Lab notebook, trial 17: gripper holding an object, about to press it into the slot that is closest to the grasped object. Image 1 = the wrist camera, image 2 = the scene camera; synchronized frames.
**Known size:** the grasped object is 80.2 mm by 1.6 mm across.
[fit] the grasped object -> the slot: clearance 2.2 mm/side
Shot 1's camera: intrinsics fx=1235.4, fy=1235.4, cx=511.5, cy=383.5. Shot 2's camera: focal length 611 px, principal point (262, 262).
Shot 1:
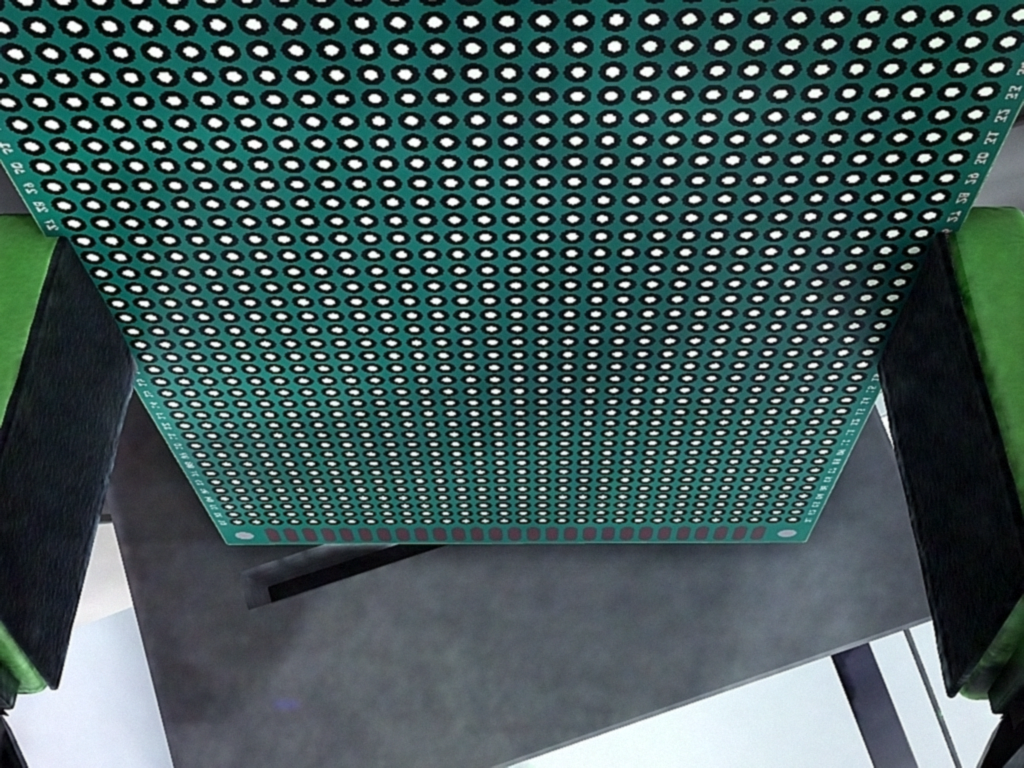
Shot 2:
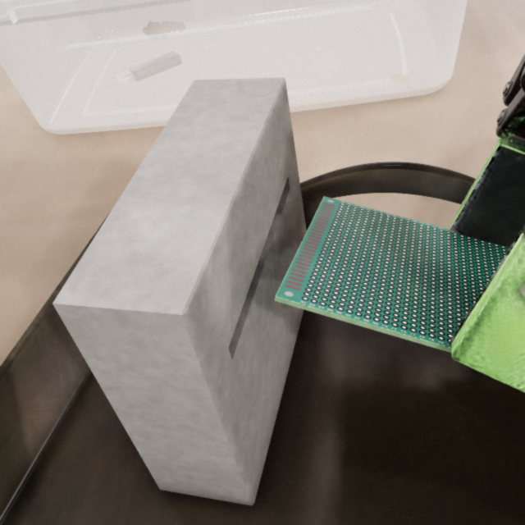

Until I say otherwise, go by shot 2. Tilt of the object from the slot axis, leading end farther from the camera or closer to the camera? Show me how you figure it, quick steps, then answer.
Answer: If it were straight, the object would be seen about 78° from end-on
It's seen about 85° from end-on
Its tail end leans 85 - 78 = 7° farther from the camera, so its leading end points closer to the camera
Answer: closer

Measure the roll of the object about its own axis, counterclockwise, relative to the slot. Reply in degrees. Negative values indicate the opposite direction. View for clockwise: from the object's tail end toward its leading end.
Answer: -18

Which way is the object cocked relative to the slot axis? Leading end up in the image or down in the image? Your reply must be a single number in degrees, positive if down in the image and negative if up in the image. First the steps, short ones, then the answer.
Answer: Leading end at (303, 239)
50 mm back along its center line: (452, 281)
If it were straight, that would be at (460, 247)
The difference has a component of 34.6 px down in the image
At about 3.17 px/mm, that's 34.6 / 3.17 = 10.9 mm
Its tail end leans asin(10.9 / 50) = 13° that way, so its leading end points up in the image
Answer: -13

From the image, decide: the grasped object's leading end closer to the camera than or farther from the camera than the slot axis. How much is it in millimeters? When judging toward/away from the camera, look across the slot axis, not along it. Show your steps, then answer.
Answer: Leading end at (303, 239), slot at (263, 256)
Gap along the axis ≈ 14.3 mm
Pushed straight in, it lands at (261, 237)
Its miss has a component of 2.7 px closer to the camera
Scale that way ≈ 0.81 px/mm
Offset = 2.7 / 0.81 = 3.3 mm
Answer: closer, 3.3 mm
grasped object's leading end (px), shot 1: (515, 538)
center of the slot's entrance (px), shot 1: (513, 503)
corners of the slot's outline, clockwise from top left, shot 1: (237, 572), (766, 400), (780, 435), (248, 610)
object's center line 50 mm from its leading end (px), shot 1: (506, 354)
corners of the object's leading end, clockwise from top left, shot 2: (323, 196), (322, 199), (274, 300), (275, 296)
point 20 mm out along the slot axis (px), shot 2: (320, 259)
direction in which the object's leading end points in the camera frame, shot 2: [-0.95, -0.27, 0.14]
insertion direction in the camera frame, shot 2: [-0.96, -0.06, 0.28]
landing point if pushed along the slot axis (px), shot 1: (515, 551)

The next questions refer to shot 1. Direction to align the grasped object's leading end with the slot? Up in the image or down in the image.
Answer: up

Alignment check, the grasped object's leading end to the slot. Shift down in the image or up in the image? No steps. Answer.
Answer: up

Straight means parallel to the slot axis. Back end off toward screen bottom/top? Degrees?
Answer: Toward screen top, 15°

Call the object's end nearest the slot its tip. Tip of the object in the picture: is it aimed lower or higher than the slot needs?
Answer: lower
